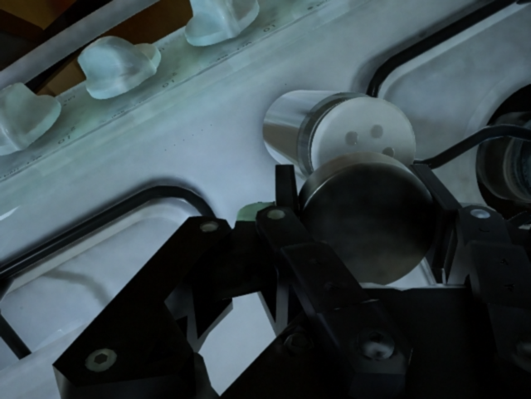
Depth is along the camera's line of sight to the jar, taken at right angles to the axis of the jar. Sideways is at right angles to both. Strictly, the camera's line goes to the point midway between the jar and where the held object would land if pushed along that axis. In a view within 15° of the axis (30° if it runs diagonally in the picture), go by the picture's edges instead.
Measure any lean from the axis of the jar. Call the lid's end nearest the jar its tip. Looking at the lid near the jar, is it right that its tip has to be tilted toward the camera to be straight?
Yes
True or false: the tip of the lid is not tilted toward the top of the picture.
False
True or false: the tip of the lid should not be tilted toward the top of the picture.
True
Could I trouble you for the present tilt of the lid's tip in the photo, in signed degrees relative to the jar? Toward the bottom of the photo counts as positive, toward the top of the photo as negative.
-10.9°
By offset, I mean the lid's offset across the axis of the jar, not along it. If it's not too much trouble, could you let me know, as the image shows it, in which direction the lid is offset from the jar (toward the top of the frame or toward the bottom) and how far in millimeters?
Toward the bottom of the frame, 20.0 mm
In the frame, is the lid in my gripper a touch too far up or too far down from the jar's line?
down
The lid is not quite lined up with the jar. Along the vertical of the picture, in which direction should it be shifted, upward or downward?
Upward
